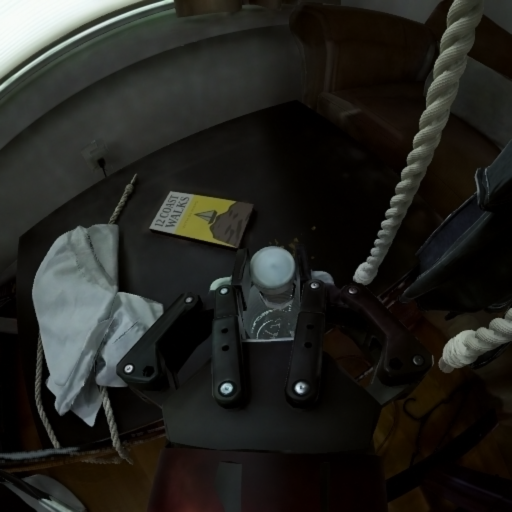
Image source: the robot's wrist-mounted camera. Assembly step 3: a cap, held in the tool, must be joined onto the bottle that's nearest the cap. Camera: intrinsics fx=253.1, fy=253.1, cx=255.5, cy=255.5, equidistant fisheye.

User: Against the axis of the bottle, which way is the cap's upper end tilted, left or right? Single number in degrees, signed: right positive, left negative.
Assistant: -5
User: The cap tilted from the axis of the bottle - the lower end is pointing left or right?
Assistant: Right
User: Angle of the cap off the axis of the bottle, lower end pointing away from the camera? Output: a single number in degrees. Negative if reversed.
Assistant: 2
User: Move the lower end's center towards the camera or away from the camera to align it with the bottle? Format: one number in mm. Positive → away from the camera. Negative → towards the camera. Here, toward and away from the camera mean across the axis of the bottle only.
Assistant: -9.6
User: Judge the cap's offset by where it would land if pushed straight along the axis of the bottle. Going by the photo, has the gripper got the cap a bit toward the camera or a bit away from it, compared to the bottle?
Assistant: A bit away from the camera, 9.6 mm.
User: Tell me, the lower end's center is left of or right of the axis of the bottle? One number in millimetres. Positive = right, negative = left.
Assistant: -2.8
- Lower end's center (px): x=273, y=273
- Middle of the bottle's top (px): x=277, y=288
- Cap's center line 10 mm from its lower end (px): x=271, y=267
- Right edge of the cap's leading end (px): x=295, y=272
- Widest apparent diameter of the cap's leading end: 45 px
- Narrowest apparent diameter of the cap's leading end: 41 px
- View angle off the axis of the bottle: 21 deg
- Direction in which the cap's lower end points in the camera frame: [0.16, 0.44, 0.89]
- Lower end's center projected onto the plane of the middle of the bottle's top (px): x=273, y=275
